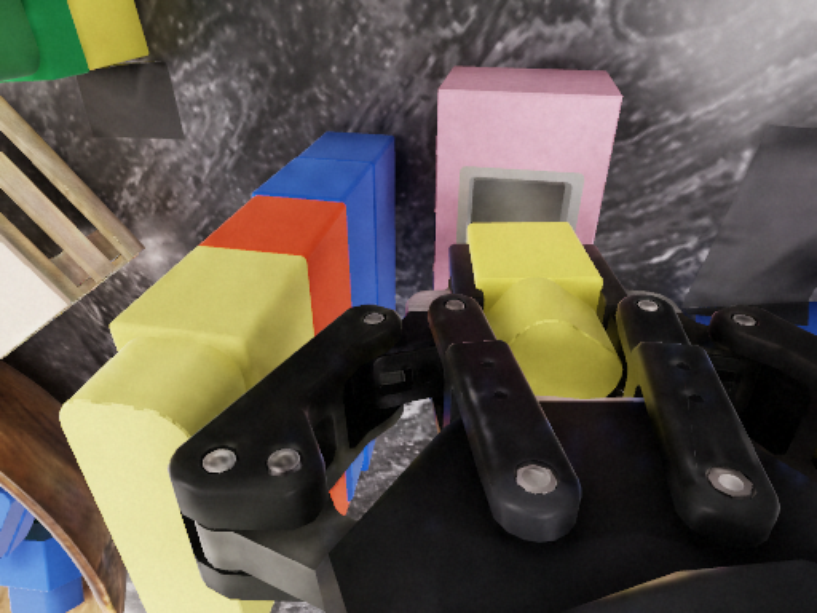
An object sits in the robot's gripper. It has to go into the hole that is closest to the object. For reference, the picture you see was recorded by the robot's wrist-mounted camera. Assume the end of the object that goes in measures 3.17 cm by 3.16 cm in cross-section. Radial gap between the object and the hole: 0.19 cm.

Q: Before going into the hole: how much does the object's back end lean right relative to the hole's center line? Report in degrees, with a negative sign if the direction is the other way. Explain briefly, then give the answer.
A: Leading end at (515, 268)
50 mm back along its center line: (543, 359)
If it were straight, that would be at (510, 364)
The difference has a component of 33.1 px right
At about 4.17 px/mm, that's 33.1 / 4.17 = 7.9 mm
Its back end leans asin(7.9 / 50) = 9° that way, so its leading end points left
=> 9
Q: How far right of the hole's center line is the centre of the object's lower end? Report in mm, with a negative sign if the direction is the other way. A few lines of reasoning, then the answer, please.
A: Leading end at (515, 268), hole at (515, 226)
Gap along the axis ≈ 29.7 mm
Pushed straight in, it lands at (517, 230)
Its miss has a component of 2.1 px right
Scale that way ≈ 2.78 px/mm
Offset = 2.1 / 2.78 = 0.8 mm
=> 0.8
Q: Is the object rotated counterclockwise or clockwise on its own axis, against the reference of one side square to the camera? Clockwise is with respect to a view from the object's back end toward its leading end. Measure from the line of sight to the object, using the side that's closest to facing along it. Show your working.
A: Across its leading end, its midline runs from (466, 268) to (564, 267)
Square to the camera, that would run from (468, 283) to (563, 252)
So it's rolled about 19° clockwise
=> Clockwise
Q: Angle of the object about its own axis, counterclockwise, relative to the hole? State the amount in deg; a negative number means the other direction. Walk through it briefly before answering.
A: Across its leading end, its midline runs from (466, 268) to (564, 267)
Matched to the hole, that would run from (466, 267) to (564, 269)
So it's rolled about 2° counterclockwise
=> 2
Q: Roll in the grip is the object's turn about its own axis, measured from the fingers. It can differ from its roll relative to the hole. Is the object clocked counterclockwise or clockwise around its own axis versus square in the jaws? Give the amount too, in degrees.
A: Counterclockwise, 1 degree
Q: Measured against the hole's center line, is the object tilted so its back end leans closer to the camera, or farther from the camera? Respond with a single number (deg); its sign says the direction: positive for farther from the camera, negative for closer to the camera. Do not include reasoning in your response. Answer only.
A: -2
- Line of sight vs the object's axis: 28 degrees
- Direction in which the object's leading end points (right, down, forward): [0.03, -0.50, 0.86]
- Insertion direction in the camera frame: [0.19, -0.53, 0.83]
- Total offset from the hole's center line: 1.6 mm
